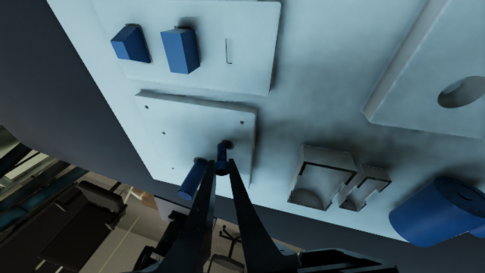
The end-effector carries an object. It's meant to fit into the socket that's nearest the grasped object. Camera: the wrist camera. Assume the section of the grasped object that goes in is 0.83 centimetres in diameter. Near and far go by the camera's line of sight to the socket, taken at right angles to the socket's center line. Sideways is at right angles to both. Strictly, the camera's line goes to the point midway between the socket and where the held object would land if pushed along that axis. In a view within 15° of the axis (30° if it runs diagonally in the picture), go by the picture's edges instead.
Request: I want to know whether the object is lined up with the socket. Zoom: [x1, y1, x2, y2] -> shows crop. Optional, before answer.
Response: [180, 100, 280, 200]
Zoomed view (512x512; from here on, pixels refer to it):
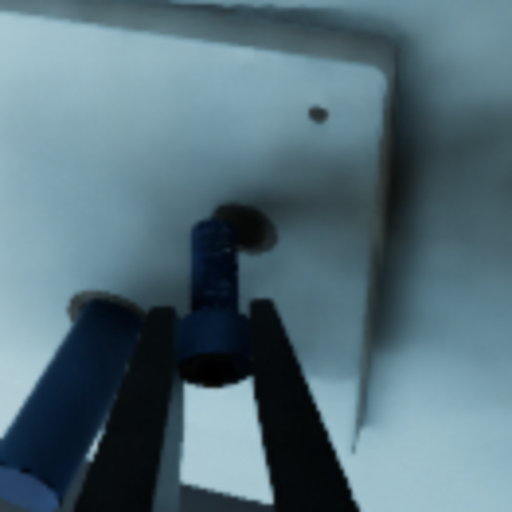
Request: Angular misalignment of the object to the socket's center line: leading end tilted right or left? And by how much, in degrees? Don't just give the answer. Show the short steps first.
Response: Leading end at x=213, y=229
20 mm back along its center line: x=214, y=326
If it were straight, that would be at x=172, y=311
The difference has a component of 44.8 px right
At about 6.08 px/mm, that's 44.8 / 6.08 = 7.4 mm
Its tail end leans asin(7.4 / 20) = 22° that way, so its leading end points left
Final answer: left, 22°
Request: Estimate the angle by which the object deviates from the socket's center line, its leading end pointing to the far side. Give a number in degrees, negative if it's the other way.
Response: -3
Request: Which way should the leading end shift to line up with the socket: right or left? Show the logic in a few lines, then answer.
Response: Leading end at x=213, y=229, socket at x=243, y=230
Gap along the axis ≈ 3.3 mm
Pushed straight in, it lands at x=219, y=217
Its miss has a component of 26.7 px left
Scale that way ≈ 5.42 px/mm
Offset = 26.7 / 5.42 = 4.9 mm
Final answer: right
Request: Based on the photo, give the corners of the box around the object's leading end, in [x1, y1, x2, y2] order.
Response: [190, 216, 236, 243]
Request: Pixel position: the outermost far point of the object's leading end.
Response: x=207, y=242
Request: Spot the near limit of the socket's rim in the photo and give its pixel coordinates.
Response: x=251, y=215
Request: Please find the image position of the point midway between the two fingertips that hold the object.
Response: x=207, y=311
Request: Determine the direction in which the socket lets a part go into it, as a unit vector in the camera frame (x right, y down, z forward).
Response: [0.24, -0.63, 0.74]
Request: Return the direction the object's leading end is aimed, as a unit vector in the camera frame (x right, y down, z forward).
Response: [-0.09, -0.77, 0.63]
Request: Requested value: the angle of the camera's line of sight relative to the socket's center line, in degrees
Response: 47°
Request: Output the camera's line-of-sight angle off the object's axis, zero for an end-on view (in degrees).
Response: 54°
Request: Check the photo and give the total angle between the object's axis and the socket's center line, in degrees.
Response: 22°
